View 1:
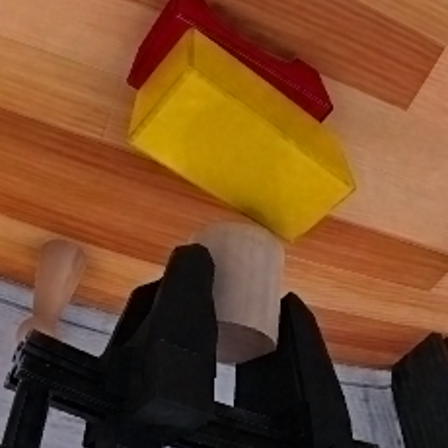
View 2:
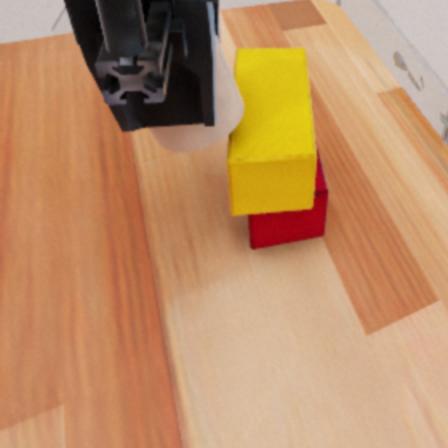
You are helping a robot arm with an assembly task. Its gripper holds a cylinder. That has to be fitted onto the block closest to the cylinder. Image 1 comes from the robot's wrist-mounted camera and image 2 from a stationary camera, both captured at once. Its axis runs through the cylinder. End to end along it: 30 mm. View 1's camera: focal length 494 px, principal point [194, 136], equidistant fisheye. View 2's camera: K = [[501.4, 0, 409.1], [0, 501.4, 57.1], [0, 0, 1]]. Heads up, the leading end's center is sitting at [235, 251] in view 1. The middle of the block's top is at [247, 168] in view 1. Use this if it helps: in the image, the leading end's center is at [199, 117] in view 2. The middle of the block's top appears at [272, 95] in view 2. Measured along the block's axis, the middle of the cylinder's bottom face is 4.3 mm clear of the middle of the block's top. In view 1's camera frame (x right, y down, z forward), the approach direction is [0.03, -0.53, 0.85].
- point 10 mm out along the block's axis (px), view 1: [249, 191]
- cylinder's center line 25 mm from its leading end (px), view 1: [224, 327]
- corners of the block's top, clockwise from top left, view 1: [189, 65], [359, 189], [291, 247], [124, 143]
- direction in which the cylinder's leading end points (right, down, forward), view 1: [0.17, -0.68, 0.72]
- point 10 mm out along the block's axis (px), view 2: [271, 73]
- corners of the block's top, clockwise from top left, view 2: [234, 46], [306, 46], [317, 155], [225, 160]
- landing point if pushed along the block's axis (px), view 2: [200, 127]
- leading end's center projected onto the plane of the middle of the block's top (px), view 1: [235, 241]

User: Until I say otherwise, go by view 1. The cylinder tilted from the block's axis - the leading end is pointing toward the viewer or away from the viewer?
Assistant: toward

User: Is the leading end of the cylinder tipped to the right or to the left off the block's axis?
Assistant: right

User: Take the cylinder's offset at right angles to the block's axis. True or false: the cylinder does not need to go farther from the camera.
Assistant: True

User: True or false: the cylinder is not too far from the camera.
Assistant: False

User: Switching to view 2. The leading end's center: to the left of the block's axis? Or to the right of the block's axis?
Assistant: left

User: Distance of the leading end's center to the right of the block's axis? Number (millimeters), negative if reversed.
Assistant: -23.9
